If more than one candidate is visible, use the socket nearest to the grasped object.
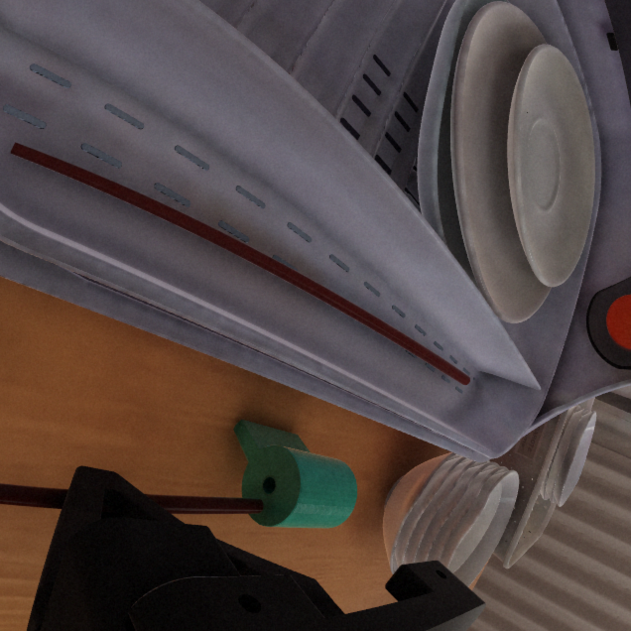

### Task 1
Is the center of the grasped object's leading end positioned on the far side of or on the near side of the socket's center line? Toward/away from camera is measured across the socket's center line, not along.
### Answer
far side
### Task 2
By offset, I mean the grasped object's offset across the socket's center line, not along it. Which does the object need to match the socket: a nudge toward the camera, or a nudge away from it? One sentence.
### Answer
It needs a nudge toward the camera.
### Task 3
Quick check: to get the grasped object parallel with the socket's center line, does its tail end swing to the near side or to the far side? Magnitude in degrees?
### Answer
4° to the far side
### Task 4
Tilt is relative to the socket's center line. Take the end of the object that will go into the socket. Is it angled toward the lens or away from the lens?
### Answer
Away from the lens
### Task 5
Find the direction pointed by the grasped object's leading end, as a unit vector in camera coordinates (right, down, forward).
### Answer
[0.61, 0.17, 0.77]
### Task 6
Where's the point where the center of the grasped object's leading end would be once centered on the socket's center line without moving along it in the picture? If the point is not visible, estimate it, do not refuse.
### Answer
[262, 484]
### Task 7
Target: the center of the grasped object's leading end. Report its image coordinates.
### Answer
[257, 505]
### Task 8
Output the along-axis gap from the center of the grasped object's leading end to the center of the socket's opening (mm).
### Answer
4.3
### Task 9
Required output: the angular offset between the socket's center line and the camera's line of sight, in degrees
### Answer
44
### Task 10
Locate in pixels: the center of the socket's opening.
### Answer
[269, 485]
